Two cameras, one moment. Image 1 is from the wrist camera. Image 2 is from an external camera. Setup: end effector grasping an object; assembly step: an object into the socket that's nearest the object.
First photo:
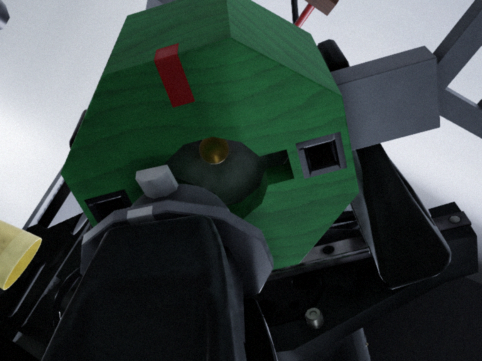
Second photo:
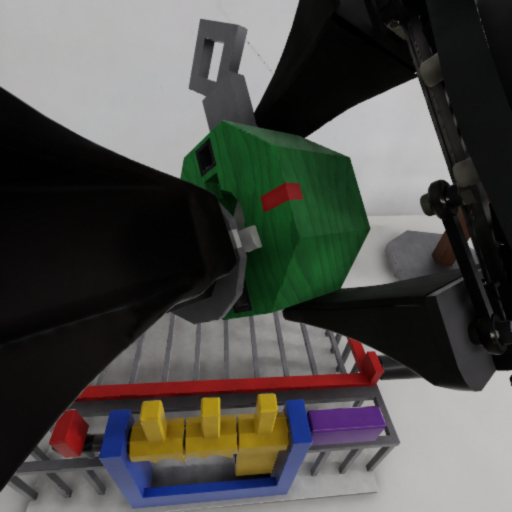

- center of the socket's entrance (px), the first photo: (215, 184)
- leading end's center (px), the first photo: (180, 212)
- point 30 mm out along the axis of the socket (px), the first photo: (217, 276)
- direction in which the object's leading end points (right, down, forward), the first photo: [-0.03, -0.74, 0.67]
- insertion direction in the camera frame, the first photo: [-0.05, -0.58, 0.81]
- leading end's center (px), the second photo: (221, 250)
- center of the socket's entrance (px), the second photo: (222, 225)
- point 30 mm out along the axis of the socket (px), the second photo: (140, 232)
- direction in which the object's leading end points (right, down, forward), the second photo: [0.57, -0.15, 0.81]
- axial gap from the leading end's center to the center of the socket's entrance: 4.8 mm
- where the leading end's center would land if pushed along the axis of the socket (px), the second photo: (232, 249)
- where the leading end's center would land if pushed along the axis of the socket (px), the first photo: (181, 200)
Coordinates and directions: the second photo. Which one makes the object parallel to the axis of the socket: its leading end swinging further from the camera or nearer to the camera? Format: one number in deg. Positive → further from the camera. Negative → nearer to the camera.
-12
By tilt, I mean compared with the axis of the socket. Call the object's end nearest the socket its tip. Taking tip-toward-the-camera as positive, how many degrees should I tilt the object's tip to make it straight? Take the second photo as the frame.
12 degrees
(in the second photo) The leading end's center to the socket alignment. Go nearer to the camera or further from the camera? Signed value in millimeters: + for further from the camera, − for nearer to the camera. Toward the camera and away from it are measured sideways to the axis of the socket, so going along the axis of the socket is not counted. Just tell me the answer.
4.1
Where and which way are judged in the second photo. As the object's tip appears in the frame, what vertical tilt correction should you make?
Tip tilted down
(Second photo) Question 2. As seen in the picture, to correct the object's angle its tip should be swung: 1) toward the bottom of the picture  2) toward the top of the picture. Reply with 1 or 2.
1
